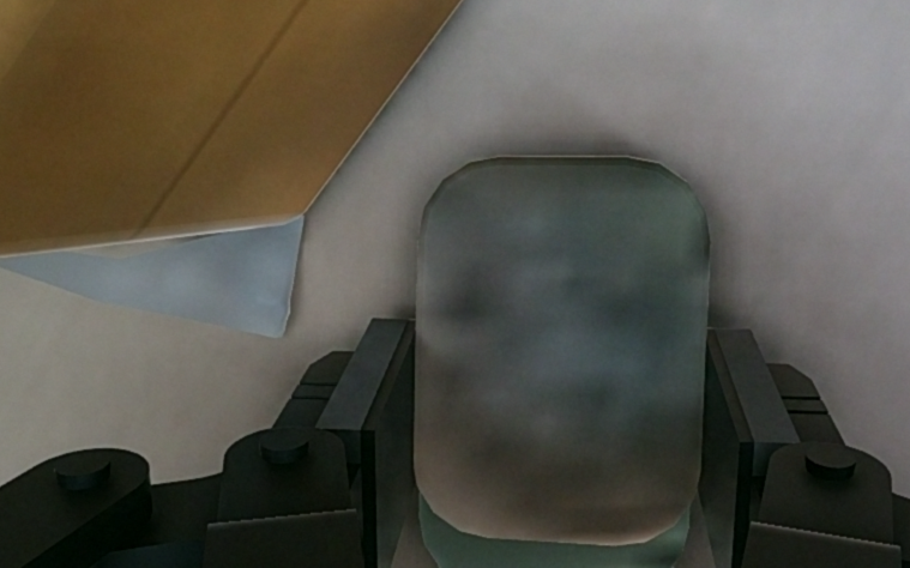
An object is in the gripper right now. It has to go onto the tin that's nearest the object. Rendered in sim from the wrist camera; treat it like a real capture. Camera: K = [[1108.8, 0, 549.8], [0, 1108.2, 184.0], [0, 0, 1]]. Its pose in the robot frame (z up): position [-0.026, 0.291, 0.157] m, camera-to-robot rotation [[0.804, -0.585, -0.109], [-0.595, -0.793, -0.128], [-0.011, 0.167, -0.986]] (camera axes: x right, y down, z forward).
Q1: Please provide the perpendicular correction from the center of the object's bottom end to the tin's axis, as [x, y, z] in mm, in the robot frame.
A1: [-8.0, -10.0, 0.0]

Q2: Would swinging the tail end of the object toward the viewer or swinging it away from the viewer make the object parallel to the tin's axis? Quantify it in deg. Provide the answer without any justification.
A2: Away, 3 degrees

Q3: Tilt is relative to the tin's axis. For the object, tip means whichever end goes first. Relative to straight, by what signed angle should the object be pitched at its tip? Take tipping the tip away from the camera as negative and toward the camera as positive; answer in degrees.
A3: +3°

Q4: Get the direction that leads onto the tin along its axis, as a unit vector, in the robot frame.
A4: [0.00, 0.00, -1.00]

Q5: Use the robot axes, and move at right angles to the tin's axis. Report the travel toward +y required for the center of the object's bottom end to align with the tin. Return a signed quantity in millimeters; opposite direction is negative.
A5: -10.0

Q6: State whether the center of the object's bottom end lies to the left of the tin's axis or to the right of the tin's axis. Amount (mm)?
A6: Right, 0.3 mm

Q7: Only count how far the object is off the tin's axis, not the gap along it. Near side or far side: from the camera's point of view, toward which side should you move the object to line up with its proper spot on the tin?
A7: Far side

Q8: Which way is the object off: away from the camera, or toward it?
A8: toward

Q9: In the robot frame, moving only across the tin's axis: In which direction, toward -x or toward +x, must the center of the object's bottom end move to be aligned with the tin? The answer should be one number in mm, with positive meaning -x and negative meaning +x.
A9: 8.0

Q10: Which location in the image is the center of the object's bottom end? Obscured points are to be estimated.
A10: (559, 347)

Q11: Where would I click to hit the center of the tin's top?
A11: (556, 424)

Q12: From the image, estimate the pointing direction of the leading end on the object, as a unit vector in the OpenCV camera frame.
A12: [0.02, -0.11, 0.99]

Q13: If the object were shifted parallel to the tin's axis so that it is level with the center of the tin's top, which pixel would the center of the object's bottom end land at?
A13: (559, 338)
